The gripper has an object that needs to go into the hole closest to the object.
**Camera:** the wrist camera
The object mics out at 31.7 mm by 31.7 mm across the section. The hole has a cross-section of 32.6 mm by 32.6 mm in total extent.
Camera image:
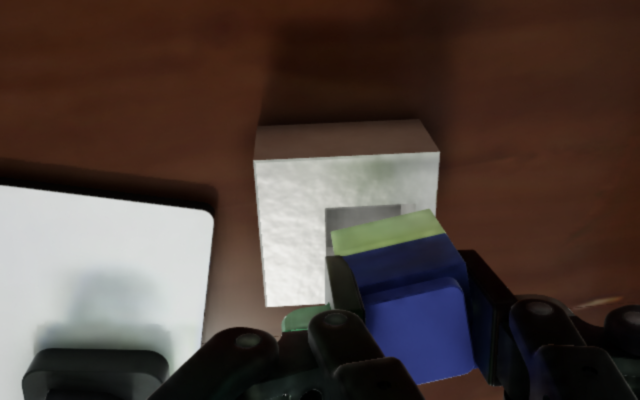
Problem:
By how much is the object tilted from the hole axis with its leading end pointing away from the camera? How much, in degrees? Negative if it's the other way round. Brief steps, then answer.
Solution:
Leading end at [389, 264]
30 mm back along its center line: [407, 312]
If it were straight, that would be at [407, 324]
The difference has a component of 11.1 px closer to the camera
At about 2.88 px/mm, that's 11.1 / 2.88 = 3.9 mm
Its tail end leans asin(3.9 / 30) = 7° that way, so its leading end points farther from the camera
=> 7
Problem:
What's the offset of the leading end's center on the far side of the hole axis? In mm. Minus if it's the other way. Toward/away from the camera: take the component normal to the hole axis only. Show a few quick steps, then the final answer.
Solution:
Leading end at [389, 264], hole at [369, 244]
Gap along the axis ≈ 27.2 mm
Pushed straight in, it lands at [377, 222]
Its miss has a component of 19.4 px closer to the camera
Scale that way ≈ 2.35 px/mm
Offset = 19.4 / 2.35 = 8.3 mm
=> -8.3
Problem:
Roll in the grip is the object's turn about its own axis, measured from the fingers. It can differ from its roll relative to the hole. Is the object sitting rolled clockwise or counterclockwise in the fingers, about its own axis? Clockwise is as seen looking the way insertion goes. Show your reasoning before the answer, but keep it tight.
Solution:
Across its leading end, its midline runs from [341, 275] to [438, 253]
Square in the fingers, that would run from [339, 266] to [438, 262]
So it's rolled about 12° counterclockwise
=> Counterclockwise
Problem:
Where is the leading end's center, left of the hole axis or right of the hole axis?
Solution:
Right
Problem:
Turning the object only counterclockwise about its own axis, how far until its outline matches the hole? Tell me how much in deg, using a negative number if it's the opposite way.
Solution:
-11
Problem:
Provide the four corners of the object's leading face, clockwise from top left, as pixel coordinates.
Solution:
[330, 231], [429, 207], [445, 295], [351, 317]
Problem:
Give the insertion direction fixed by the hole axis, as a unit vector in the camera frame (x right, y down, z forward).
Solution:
[-0.06, -0.45, 0.89]
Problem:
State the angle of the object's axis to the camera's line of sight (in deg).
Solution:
27
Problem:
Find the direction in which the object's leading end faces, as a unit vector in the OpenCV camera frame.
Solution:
[-0.05, -0.33, 0.94]
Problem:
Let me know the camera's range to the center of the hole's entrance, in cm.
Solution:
21.6 cm
